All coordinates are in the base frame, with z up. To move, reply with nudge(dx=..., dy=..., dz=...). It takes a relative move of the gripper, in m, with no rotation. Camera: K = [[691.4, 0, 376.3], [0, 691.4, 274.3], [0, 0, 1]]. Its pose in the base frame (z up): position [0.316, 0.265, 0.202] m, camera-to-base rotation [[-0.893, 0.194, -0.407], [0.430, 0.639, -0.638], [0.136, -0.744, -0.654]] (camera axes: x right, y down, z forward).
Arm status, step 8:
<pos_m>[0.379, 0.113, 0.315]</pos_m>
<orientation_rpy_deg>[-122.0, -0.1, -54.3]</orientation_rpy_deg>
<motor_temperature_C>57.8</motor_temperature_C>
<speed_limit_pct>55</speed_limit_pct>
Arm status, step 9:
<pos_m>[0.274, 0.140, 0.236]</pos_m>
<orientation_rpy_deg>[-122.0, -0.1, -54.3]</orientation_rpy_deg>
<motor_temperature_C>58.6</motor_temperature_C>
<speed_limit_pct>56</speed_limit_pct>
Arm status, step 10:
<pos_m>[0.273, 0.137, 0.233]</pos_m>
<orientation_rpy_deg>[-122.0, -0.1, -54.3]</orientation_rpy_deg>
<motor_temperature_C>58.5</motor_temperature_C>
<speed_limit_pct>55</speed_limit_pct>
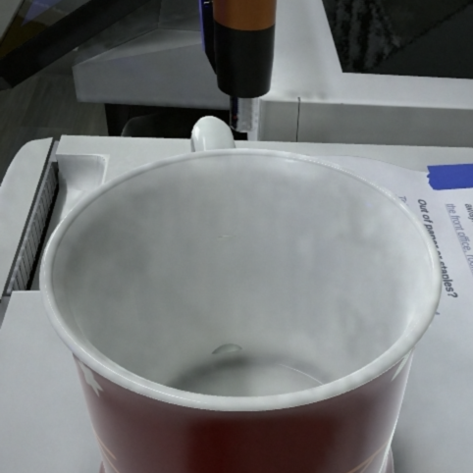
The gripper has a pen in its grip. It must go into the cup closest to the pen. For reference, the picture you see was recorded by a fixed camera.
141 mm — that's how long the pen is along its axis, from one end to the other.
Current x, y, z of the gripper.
[0.273, 0.137, 0.233]
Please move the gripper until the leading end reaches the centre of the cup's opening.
nudge(dx=0.000, dy=0.006, dz=-0.031)
